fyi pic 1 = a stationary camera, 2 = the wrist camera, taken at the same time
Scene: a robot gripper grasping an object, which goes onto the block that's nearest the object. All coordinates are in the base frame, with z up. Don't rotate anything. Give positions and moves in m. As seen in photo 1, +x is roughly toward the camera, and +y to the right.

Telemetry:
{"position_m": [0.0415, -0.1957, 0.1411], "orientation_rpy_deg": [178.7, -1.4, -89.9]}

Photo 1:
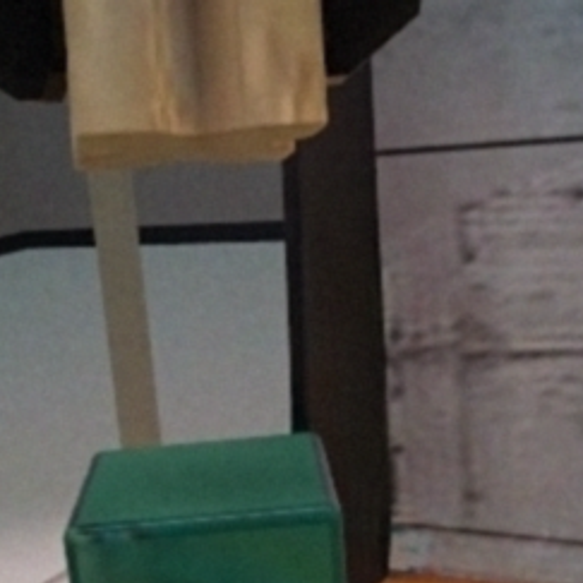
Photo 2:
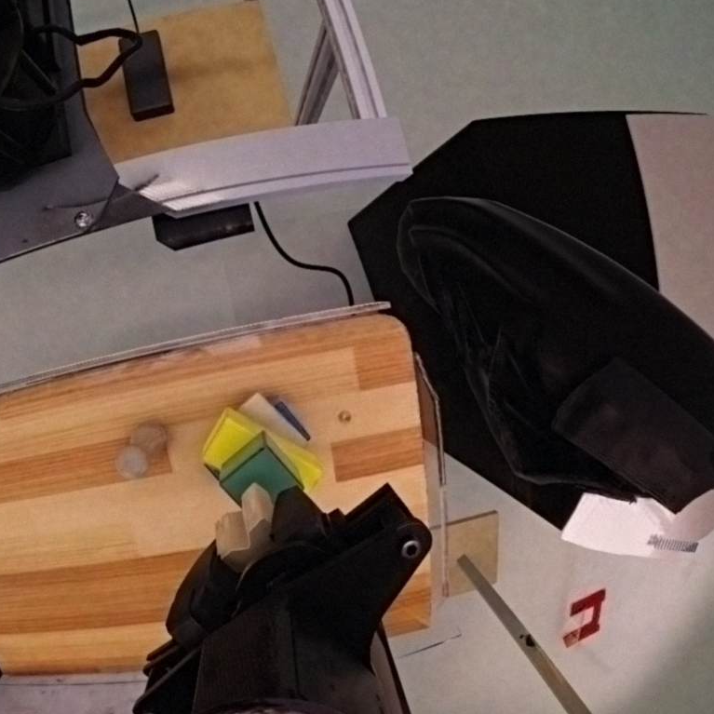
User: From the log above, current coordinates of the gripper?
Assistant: [0.0415, -0.1957, 0.1411]

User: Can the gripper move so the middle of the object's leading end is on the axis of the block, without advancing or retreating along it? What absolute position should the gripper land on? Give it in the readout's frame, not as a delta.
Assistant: [0.0393, -0.1984, 0.1411]
